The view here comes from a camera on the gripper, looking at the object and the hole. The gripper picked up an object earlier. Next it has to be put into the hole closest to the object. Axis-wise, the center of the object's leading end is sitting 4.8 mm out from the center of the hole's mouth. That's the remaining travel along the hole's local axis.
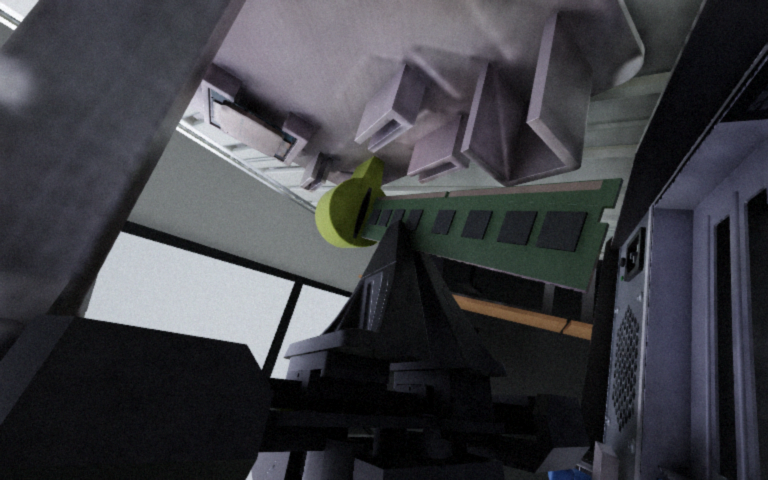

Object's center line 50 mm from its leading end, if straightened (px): (415, 205)
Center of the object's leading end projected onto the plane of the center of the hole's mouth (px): (365, 218)
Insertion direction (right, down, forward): [-0.53, 0.05, 0.85]
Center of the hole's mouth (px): (362, 212)
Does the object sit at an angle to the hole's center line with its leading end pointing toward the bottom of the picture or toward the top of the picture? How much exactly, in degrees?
Up, 8°
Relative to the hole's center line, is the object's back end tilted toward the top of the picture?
No
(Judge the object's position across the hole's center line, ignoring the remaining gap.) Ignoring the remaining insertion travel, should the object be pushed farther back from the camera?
No.
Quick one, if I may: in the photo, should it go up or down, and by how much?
Up, 4.5 mm
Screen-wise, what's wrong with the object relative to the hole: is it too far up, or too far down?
It's too far down on the screen.
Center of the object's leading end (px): (369, 217)
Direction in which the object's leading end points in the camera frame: [-0.48, -0.11, 0.87]
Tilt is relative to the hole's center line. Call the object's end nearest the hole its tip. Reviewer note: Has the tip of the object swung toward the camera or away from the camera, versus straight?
The tip has swung 6° away from the camera.
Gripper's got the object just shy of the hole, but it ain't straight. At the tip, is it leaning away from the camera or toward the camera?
Away
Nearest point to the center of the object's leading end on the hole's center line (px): (365, 211)
